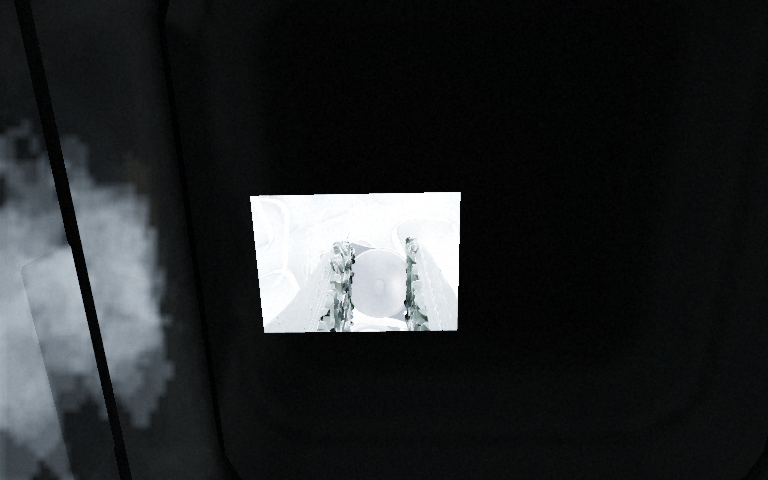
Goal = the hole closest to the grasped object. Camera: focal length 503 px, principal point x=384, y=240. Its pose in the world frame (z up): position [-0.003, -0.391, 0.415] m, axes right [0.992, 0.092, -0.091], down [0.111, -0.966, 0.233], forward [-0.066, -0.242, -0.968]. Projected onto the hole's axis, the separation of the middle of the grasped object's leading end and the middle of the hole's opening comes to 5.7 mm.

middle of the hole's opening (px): x=382, y=259
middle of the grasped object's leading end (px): x=379, y=281
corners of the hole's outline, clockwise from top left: x=312, y=206, x=462, y=222, x=450, y=312, x=307, y=295
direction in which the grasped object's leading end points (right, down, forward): [0.00, -0.09, 1.00]
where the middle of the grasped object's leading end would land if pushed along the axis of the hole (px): x=381, y=274
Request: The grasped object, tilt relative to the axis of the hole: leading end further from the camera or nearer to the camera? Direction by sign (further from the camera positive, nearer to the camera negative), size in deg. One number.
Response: 9
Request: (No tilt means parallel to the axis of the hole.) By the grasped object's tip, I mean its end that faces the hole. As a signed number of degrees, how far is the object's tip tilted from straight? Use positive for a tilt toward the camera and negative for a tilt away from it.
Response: -9°
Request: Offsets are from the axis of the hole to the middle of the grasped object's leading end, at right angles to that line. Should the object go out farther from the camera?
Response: No
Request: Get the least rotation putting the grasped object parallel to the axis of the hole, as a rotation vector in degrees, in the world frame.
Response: [9, -4, 0]
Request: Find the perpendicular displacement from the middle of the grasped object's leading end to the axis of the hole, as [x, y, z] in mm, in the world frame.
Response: [-0.1, 4.4, 0.0]
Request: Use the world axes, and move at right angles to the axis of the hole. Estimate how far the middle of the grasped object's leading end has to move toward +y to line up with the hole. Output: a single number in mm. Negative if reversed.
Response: 4.4
